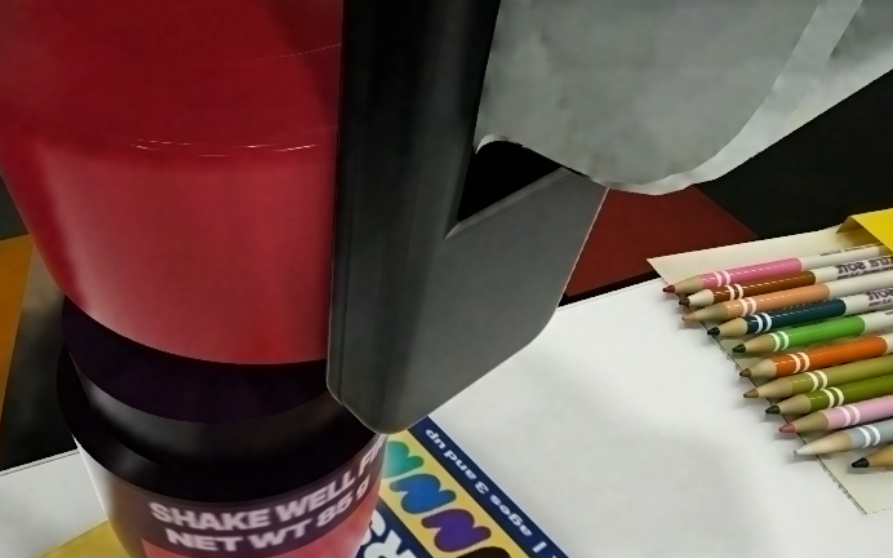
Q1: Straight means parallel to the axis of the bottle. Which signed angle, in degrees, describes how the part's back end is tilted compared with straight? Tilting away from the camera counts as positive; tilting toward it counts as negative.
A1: -3°
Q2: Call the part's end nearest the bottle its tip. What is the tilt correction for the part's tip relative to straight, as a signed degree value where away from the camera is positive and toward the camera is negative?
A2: -3°
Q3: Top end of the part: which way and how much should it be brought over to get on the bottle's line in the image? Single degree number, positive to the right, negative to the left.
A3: 4°
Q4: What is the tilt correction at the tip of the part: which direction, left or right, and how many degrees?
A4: Left, 4°
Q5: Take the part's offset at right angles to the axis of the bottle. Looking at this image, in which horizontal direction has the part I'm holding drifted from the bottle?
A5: To the right.
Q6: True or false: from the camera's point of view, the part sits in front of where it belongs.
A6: True
